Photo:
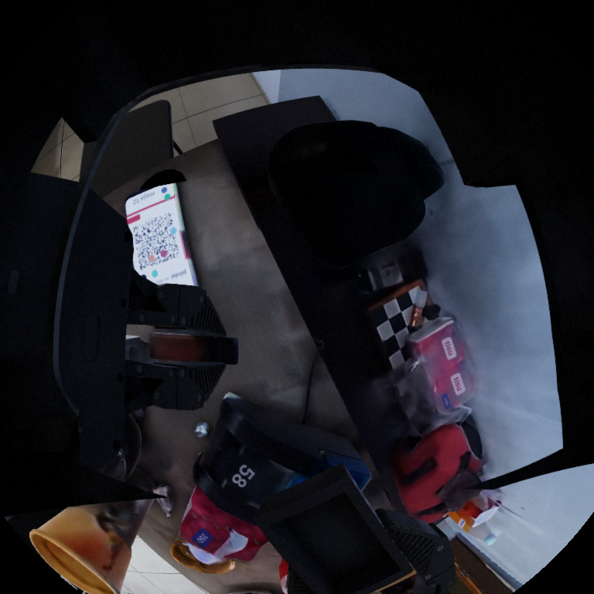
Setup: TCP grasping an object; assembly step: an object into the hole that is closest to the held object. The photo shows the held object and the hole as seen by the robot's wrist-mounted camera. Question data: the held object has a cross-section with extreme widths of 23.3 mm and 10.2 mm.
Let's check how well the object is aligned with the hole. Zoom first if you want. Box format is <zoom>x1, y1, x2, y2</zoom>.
<zoom>110, 280, 250, 420</zoom>
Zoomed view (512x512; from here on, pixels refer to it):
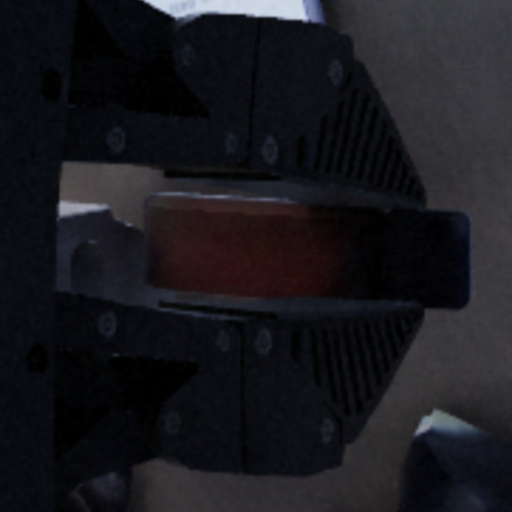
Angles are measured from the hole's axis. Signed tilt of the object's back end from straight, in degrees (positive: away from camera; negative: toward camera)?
-3°
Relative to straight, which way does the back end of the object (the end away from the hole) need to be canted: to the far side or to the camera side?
Far side
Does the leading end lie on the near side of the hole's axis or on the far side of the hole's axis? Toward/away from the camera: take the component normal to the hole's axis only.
Far side
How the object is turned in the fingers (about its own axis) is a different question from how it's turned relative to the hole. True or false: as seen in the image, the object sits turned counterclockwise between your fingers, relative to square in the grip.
True
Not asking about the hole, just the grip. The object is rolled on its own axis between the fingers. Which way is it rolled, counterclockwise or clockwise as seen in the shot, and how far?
Counterclockwise, 8°
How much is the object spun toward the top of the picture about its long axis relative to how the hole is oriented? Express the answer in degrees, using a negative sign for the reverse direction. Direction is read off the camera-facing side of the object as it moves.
1
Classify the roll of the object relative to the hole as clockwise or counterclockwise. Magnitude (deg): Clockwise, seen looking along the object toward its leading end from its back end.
Clockwise, 1°
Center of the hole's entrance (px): [88, 304]
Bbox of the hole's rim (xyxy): [70, 240, 106, 368]
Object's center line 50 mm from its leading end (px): [337, 253]
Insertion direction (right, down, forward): [-0.99, -0.04, -0.12]
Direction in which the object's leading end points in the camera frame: [-1.00, -0.02, -0.07]
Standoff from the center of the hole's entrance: 6.2 mm
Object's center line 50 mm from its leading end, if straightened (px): [340, 255]
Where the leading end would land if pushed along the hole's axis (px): [127, 237]
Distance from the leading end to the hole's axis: 24.7 mm
